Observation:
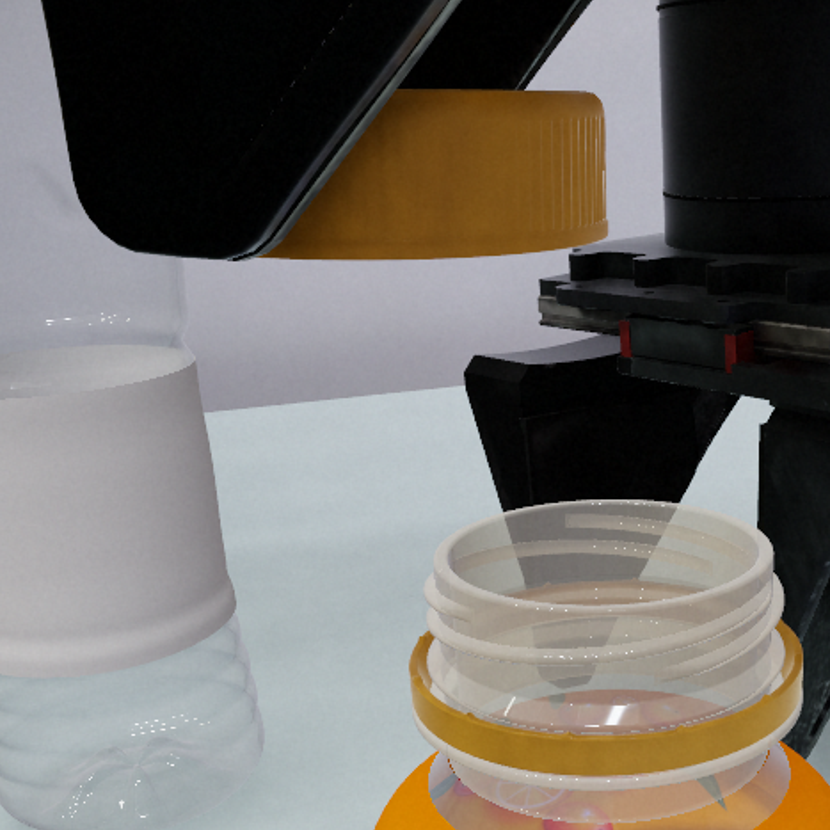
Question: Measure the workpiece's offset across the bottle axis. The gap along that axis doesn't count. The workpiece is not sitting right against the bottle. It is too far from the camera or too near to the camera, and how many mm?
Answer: Too far from the camera, by 3.8 mm.

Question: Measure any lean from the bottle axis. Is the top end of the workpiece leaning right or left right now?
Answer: Right

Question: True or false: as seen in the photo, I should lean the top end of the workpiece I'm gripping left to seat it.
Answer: True

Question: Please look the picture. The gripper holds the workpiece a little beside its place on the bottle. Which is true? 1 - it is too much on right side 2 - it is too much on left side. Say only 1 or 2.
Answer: 2

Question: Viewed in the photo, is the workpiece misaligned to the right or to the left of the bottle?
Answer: Left

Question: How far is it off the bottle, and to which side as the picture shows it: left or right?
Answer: 18.3 mm to the left
